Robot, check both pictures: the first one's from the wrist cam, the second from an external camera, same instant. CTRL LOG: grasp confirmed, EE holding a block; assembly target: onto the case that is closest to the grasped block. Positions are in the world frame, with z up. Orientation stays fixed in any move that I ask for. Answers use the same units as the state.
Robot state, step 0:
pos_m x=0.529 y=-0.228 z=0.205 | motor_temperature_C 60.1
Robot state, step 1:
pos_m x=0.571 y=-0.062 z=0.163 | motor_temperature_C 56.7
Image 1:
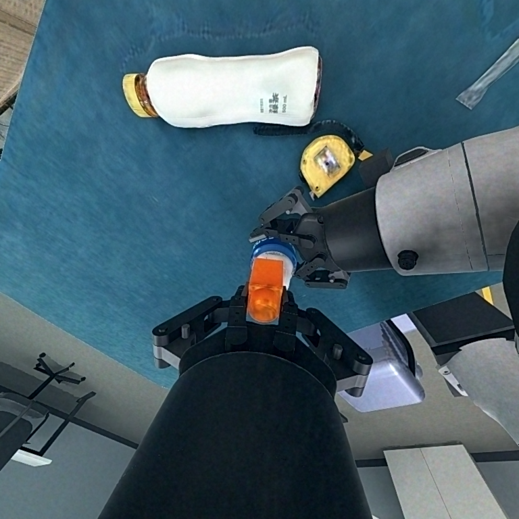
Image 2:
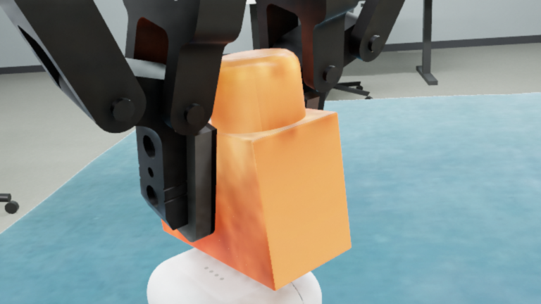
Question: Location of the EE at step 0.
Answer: x=0.529 y=-0.228 z=0.205

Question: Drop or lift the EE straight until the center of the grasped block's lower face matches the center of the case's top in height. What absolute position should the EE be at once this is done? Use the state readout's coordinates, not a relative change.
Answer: x=0.571 y=-0.062 z=0.154
